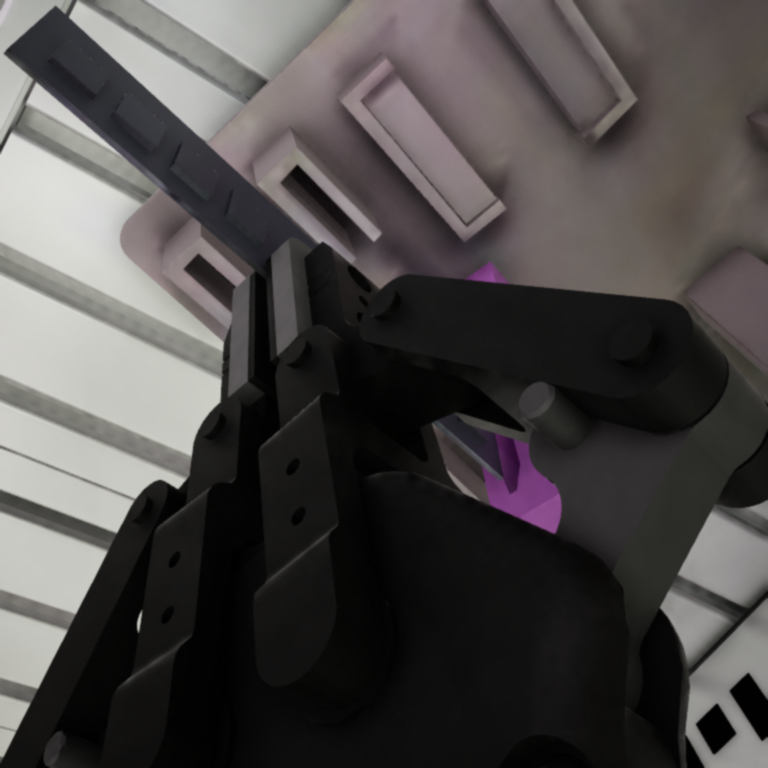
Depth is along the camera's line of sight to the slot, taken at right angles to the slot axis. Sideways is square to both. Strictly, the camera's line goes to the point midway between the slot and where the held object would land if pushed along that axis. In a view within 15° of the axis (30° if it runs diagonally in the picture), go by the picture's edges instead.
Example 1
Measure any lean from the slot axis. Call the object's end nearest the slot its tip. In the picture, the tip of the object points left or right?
right
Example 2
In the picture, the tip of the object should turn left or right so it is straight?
left
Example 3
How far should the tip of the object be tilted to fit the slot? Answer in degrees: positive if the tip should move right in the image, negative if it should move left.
-3°
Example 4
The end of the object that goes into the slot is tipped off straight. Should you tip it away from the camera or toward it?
away
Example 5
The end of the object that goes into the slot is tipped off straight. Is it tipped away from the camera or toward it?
toward
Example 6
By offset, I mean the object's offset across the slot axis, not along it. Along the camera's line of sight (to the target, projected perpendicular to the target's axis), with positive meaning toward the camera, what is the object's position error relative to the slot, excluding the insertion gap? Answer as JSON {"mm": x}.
{"mm": -1.5}
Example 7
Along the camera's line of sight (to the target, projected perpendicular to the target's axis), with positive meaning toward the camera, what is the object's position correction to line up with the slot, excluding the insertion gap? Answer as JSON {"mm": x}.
{"mm": 1.5}
